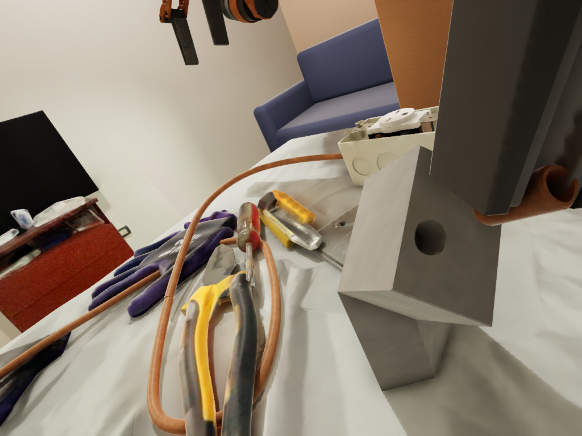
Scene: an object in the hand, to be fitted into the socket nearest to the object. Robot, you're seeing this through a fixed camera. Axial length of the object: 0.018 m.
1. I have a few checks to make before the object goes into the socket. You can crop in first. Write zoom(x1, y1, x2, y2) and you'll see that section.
zoom(282, 80, 582, 380)
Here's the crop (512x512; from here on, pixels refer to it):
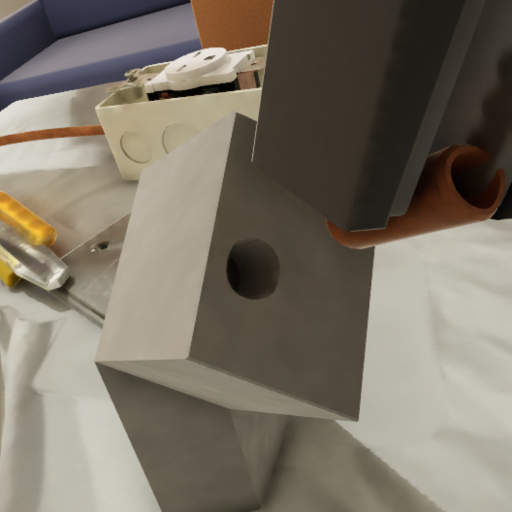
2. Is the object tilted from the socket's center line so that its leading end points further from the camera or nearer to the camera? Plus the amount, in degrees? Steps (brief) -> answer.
If it were straight, the object would be seen about 50° from end-on
It's seen about 43° from end-on
Its rear end leans 50 - 43 = 7° nearer to the camera, so its leading end points further from the camera
Answer: Further, 7°
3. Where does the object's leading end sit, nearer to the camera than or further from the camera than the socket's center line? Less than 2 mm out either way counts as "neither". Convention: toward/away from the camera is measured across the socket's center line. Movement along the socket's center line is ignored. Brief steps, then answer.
Leading end at [348, 219], socket at [253, 268]
Gap along the axis ≈ 22.0 mm
Pushed straight in, it lands at [240, 251]
Its miss has a component of 7.1 px nearer to the camera
Scale that way ≈ 4.7 px/mm
Offset = 7.1 / 4.7 = 1.5 mm
Answer: neither
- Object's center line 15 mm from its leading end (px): [452, 186]
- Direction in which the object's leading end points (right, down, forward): [-0.17, 0.21, 0.96]
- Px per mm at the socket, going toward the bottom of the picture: 5.9
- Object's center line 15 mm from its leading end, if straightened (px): [465, 184]
